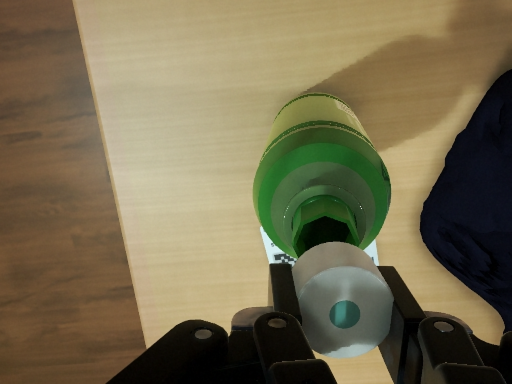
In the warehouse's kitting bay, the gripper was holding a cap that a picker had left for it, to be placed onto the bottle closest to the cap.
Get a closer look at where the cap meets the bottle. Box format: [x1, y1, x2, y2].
[240, 180, 430, 370]
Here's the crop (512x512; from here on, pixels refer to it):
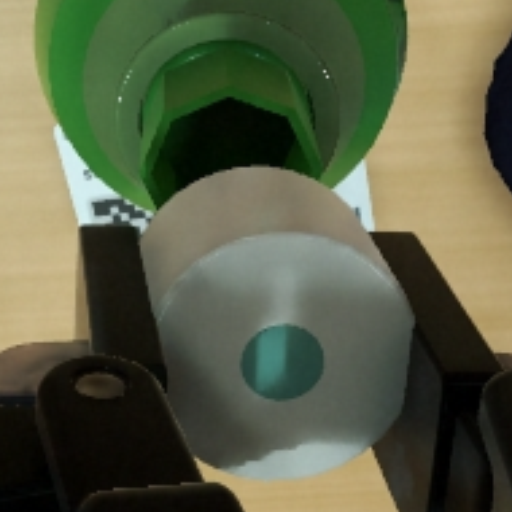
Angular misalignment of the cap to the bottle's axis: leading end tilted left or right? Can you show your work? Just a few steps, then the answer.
Leading end at (251, 279)
20 mm back along its center line: (281, 359)
If it were straight, that would be at (260, 366)
The difference has a component of 21.1 px right
At about 9.36 px/mm, that's 21.1 / 9.36 = 2.3 mm
Its tail end leans asin(2.3 / 20) = 7° that way, so its leading end points left
Final answer: left
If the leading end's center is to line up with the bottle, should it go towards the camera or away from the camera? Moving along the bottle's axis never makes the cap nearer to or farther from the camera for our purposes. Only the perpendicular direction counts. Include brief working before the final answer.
Leading end at (251, 279), bottle at (230, 171)
Gap along the axis ≈ 21.2 mm
Pushed straight on, it lands at (243, 205)
Its miss has a component of 34.7 px away from the camera
Scale that way ≈ 6.75 px/mm
Offset = 34.7 / 6.75 = 5.1 mm
Final answer: towards
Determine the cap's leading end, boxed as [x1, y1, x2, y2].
[128, 164, 373, 388]
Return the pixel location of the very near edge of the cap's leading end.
(239, 164)
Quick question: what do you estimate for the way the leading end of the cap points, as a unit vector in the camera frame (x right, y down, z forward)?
[-0.02, -0.26, 0.96]
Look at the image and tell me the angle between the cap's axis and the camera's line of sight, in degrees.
27 degrees
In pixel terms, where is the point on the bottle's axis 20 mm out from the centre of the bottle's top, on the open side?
(237, 237)
